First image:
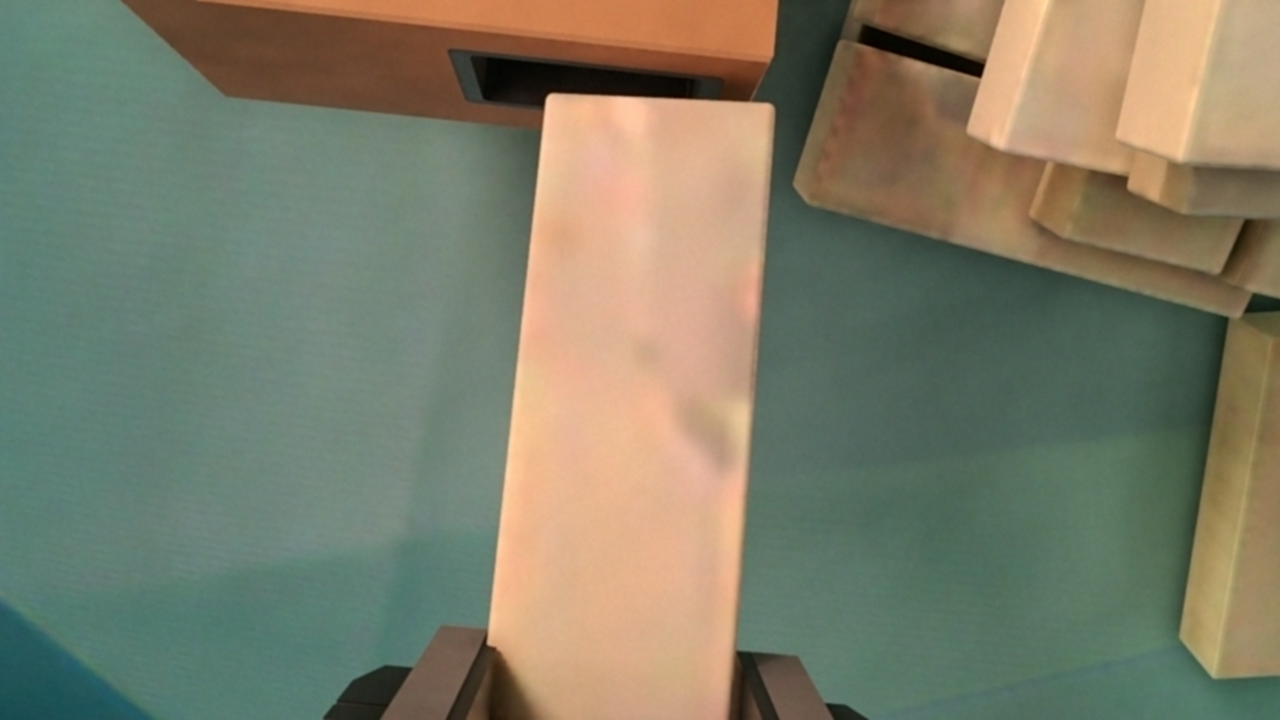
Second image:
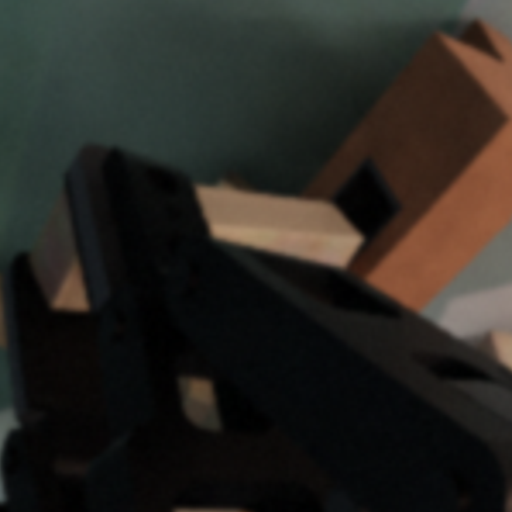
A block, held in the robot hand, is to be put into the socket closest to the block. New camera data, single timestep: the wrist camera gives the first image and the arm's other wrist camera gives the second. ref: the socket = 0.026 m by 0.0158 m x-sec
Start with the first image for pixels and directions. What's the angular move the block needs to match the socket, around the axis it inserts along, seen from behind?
9 degrees clockwise
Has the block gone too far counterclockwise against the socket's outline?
Yes
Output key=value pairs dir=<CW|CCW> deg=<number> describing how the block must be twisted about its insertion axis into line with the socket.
dir=CW deg=9
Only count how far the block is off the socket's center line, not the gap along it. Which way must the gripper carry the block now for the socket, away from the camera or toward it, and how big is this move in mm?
Away from the camera, 5 mm.
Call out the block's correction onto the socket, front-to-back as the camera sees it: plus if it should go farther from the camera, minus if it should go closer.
+5 mm
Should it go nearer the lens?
No
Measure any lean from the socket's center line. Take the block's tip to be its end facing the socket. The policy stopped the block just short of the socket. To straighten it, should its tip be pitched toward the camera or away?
Its tip should be pitched toward the camera.
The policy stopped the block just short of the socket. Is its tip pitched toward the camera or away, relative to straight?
Its tip is pitched away from the camera.
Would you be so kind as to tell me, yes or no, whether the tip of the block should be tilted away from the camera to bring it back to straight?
No
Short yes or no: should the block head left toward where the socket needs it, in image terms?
Yes
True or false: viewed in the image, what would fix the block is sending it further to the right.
False
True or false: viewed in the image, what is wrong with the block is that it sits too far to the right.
True
